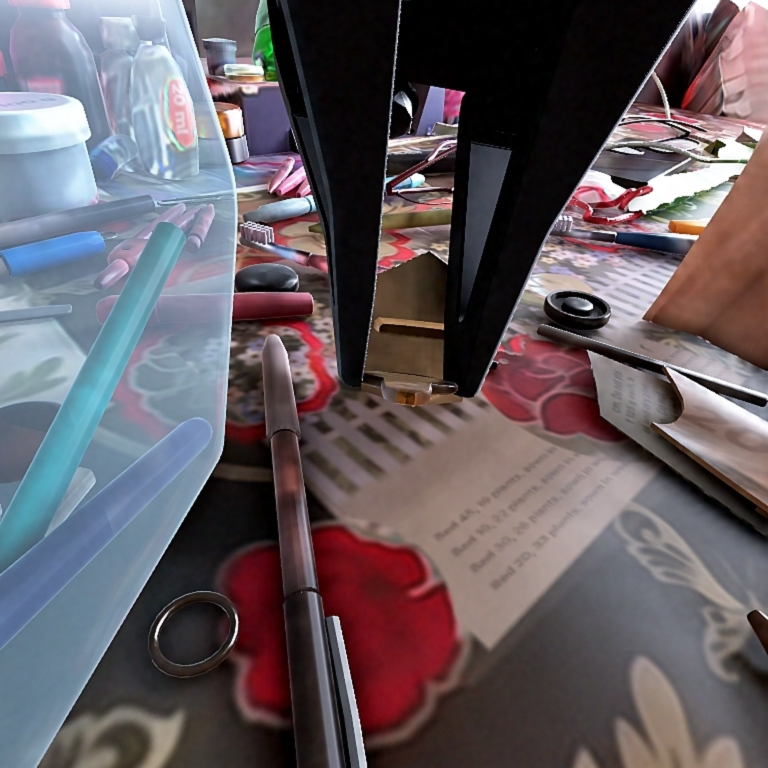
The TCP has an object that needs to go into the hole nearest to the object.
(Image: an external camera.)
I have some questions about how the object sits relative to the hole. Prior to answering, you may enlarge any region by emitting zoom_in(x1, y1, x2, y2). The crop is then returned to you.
zoom_in(290, 280, 520, 510)
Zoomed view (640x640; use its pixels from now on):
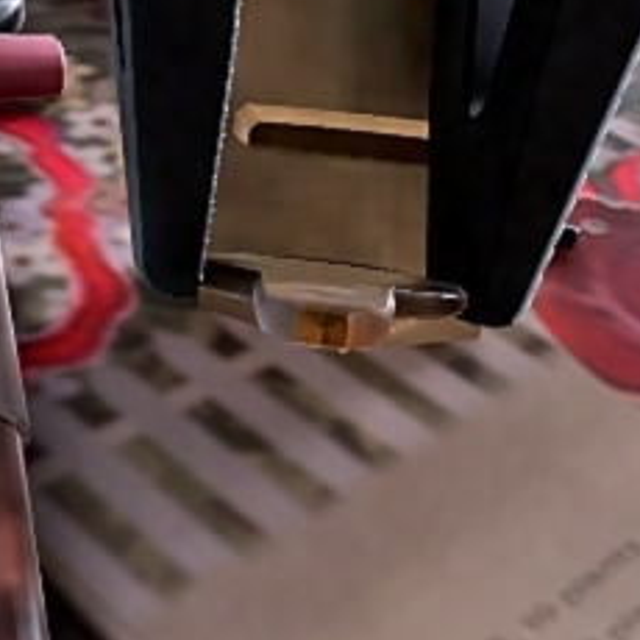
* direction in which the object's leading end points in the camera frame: [0.04, -0.07, 1.00]
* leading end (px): (324,268)
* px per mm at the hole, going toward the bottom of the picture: 11.7
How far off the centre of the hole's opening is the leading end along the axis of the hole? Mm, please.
Hard to tell from nearly end-on: roughly 0 to 11 mm. A look from the side would help.
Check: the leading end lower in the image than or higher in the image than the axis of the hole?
lower
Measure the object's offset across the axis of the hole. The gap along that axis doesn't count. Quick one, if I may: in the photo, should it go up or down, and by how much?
Up, 11.2 mm
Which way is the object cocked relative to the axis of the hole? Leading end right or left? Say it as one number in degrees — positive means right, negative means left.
-0.3
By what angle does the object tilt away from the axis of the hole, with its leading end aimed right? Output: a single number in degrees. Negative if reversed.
-0.3
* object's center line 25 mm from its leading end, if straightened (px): (322,279)
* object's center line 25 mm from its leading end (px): (324,287)
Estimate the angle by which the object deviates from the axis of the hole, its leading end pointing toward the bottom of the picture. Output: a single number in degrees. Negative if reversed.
-1.3
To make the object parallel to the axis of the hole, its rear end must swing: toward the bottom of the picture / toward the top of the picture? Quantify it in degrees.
up, 1.3 degrees
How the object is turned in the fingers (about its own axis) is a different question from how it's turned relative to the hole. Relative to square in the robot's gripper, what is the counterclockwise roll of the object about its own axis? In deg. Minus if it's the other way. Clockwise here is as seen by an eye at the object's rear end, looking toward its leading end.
-0.9
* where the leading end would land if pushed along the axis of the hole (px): (324,267)
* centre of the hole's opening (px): (364,137)
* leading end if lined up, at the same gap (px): (364,136)
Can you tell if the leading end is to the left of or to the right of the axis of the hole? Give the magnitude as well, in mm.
left, 3.4 mm
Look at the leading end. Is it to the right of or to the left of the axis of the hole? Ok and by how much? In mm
left, 3.4 mm
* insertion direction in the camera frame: [0.05, -0.04, 1.00]
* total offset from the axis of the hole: 11.7 mm
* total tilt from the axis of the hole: 1.4 degrees
